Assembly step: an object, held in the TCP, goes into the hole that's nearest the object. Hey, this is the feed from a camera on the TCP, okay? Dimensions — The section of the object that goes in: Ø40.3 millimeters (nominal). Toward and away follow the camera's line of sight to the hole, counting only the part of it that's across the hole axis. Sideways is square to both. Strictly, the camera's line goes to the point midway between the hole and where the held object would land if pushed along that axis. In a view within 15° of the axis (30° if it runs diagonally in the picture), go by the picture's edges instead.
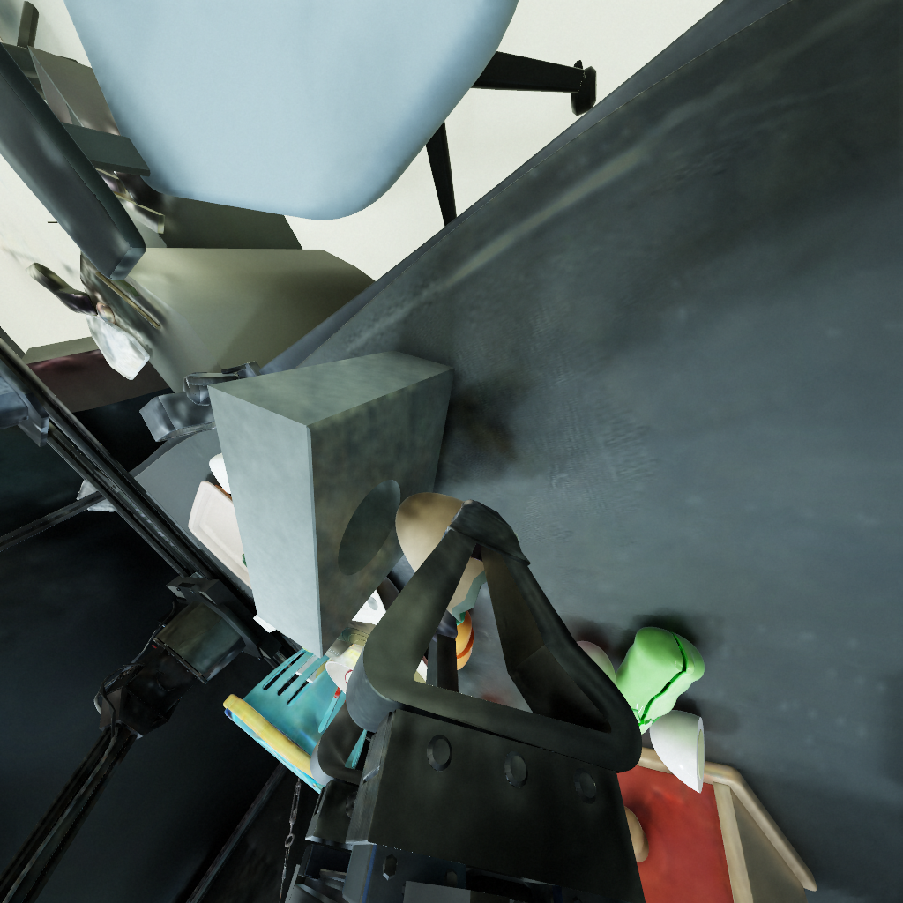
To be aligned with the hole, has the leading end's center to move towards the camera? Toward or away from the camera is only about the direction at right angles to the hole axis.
Yes
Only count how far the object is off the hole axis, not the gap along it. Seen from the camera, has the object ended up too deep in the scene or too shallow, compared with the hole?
Too deep
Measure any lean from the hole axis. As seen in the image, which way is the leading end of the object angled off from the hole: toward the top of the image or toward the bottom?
top
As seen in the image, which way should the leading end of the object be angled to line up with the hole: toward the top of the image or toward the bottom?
bottom
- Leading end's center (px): (403,503)
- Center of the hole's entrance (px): (373,526)
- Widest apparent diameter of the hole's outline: 106 px
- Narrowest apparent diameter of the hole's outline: 41 px
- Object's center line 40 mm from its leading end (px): (469,559)
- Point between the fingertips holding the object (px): (458,537)
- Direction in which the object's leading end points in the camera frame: [-0.77, -0.57, 0.28]
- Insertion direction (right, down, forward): [-0.90, -0.34, 0.28]
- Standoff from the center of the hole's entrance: 2.3 mm
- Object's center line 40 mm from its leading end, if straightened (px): (481,538)
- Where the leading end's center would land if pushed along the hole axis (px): (398,501)
